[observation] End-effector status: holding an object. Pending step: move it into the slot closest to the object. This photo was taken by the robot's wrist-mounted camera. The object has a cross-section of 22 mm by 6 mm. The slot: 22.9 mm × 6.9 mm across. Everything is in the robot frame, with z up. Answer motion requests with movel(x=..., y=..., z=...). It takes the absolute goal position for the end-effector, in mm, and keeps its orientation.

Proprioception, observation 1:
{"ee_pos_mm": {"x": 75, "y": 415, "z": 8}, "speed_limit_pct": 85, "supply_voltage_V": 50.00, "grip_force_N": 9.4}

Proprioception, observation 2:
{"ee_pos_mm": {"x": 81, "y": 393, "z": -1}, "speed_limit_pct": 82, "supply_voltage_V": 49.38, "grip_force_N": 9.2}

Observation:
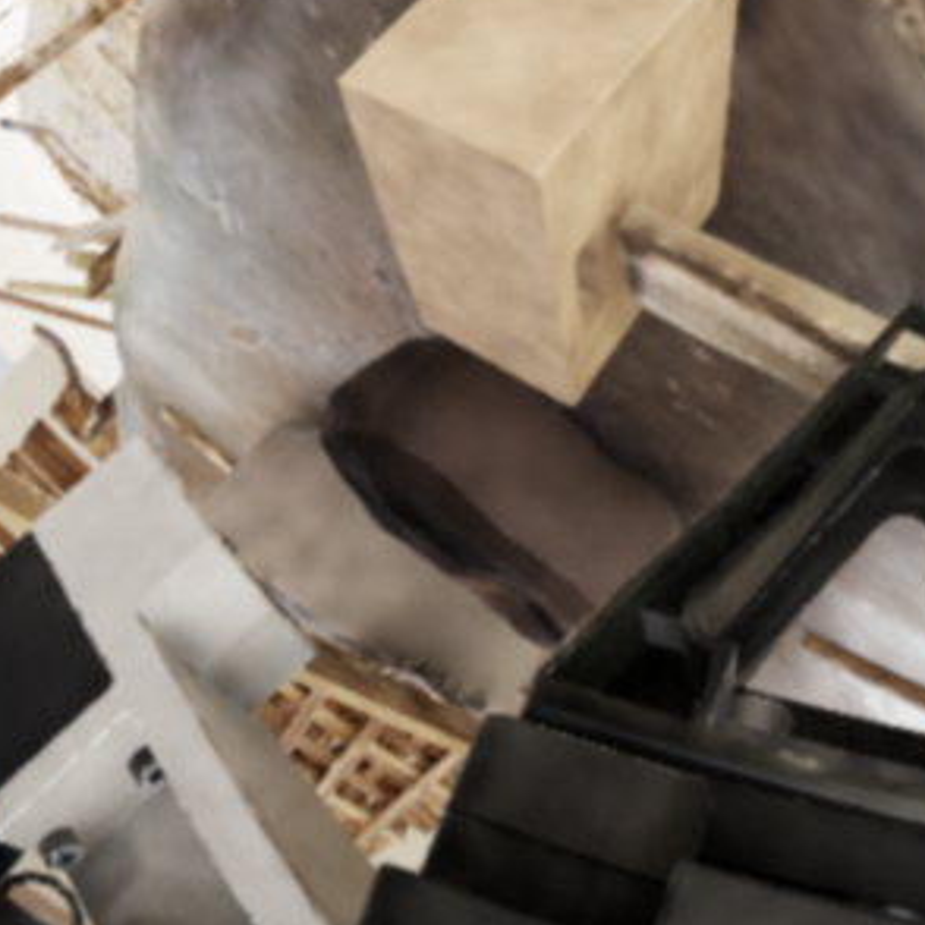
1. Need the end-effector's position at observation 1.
{"x": 75, "y": 415, "z": 8}

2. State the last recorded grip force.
9.2 N
